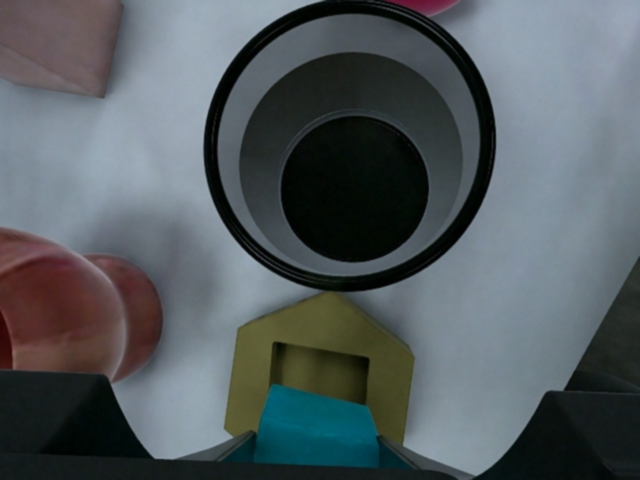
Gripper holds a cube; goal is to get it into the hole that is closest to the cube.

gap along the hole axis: 20.1 mm
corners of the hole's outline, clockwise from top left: (273, 341), (373, 357), (361, 449), (261, 429)
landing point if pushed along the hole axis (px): (317, 420)
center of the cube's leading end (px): (311, 439)
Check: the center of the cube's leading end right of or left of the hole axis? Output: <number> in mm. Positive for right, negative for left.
3.9
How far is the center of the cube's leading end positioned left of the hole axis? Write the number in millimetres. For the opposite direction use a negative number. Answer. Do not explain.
-3.9
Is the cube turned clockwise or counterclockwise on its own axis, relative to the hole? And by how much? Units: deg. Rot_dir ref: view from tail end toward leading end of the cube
clockwise, 6°
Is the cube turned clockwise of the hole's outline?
Yes.
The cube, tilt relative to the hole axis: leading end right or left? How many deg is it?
left, 8°
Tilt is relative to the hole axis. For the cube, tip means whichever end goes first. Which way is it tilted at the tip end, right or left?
left
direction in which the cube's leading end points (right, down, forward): [-0.04, 0.05, 1.00]
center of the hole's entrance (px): (316, 394)
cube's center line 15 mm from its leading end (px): (312, 456)
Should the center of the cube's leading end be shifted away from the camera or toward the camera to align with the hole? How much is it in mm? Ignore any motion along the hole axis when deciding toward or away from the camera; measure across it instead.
toward, 11.7 mm
